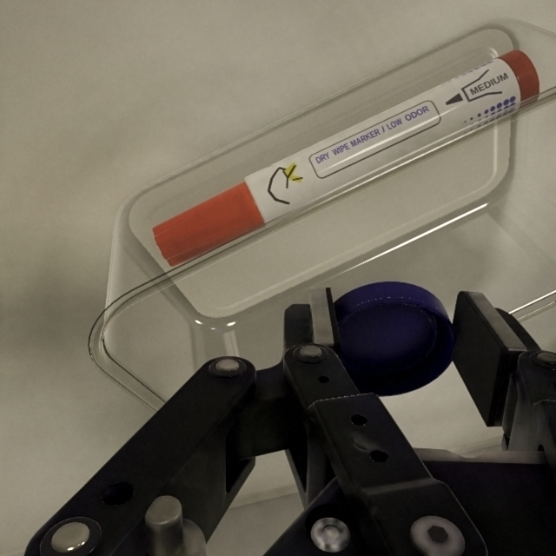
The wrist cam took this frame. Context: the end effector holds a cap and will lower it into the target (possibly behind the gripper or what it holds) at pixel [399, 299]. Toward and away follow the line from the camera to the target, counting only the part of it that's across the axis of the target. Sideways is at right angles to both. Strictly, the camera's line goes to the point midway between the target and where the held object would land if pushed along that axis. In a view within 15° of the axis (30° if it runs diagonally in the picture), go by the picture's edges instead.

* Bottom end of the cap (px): [382, 330]
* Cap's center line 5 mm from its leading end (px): [385, 342]
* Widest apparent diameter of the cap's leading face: 130 px
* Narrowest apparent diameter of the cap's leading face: 92 px
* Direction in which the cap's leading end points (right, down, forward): [0.00, -0.62, 0.78]
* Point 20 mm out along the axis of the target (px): [429, 348]
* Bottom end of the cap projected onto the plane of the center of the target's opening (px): [372, 312]
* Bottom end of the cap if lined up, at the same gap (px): [410, 317]
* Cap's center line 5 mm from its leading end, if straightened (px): [389, 343]
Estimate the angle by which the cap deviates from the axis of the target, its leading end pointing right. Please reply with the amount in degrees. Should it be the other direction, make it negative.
11
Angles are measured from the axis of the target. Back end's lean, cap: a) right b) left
b
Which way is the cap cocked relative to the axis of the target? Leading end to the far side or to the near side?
Far side
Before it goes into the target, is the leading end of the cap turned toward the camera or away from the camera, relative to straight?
away
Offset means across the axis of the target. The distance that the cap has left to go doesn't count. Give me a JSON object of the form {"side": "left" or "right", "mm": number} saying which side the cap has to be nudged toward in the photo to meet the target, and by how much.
{"side": "right", "mm": 9.7}
